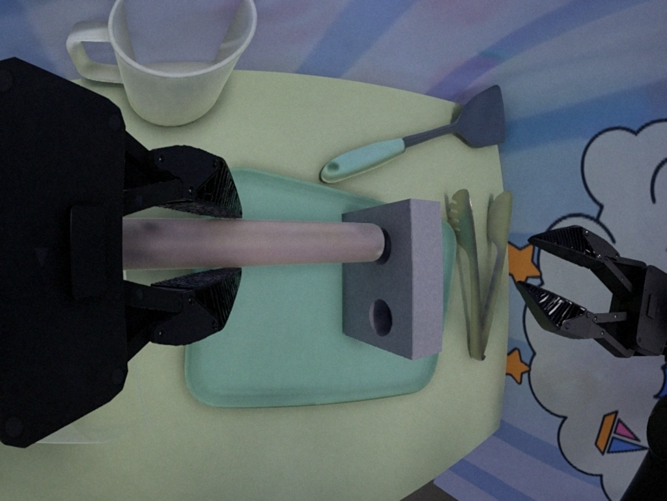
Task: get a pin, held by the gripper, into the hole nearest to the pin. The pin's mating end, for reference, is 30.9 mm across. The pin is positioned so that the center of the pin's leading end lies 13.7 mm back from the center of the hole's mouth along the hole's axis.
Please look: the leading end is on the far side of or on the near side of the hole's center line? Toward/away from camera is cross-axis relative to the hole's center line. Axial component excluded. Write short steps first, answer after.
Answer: Leading end at (373, 242), hole at (378, 246)
Gap along the axis ≈ 13.7 mm
Pushed straight in, it lands at (386, 242)
Its miss has a component of 8.0 px to the near side
Scale that way ≈ 0.72 px/mm
Offset = 8.0 / 0.72 = 11.1 mm
Answer: Near side
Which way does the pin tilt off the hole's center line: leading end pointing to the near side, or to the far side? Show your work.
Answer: If it were straight, the pin would be seen about 54° from end-on
It's seen about 50° from end-on
Its back end leans 54 - 50 = 4° to the near side, so its leading end points to the far side
Answer: Far side
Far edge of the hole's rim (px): (367, 246)
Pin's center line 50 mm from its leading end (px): (318, 242)
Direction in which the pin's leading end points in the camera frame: [0.84, -0.02, 0.54]
